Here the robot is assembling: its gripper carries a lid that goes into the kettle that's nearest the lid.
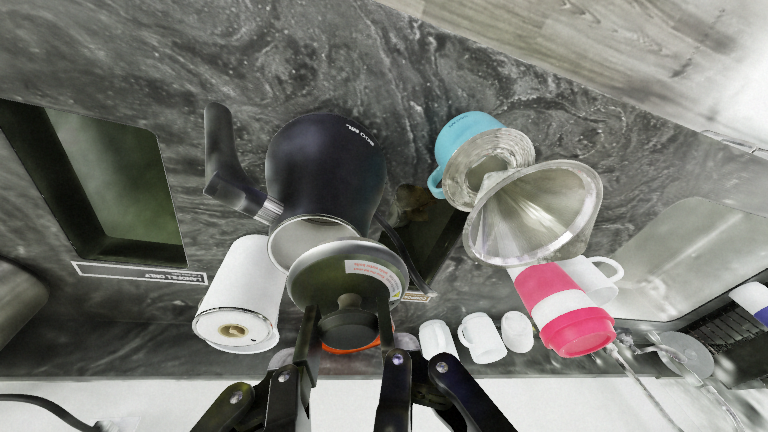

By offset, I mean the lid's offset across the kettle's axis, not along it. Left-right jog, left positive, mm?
25.2 mm

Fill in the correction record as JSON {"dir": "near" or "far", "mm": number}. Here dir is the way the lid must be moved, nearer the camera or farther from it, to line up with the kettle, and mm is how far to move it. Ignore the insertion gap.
{"dir": "far", "mm": 18.3}

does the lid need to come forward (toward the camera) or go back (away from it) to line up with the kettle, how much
back, 18.3 mm
